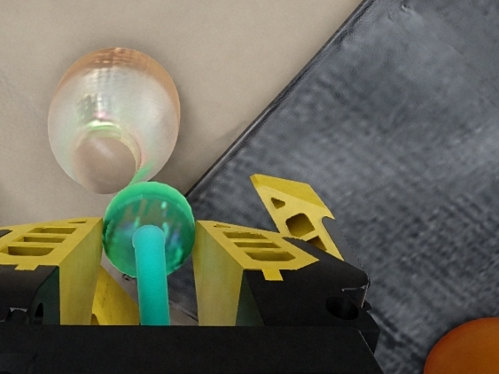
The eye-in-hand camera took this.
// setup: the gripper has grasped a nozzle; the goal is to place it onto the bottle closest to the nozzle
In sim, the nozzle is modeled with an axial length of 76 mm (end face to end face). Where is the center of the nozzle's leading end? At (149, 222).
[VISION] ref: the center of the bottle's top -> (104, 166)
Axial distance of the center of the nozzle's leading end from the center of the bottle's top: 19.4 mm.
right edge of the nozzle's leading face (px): (193, 225)
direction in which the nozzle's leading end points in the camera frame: [-0.09, -0.23, 0.97]
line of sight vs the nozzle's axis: 25.4 degrees
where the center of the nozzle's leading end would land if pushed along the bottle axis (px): (148, 197)

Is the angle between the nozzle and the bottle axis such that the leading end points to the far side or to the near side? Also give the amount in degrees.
far side, 5.2 degrees

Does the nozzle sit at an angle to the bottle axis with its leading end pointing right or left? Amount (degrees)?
right, 1.1 degrees

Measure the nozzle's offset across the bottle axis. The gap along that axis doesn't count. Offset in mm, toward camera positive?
-12.0 mm

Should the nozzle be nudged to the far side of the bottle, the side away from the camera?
No
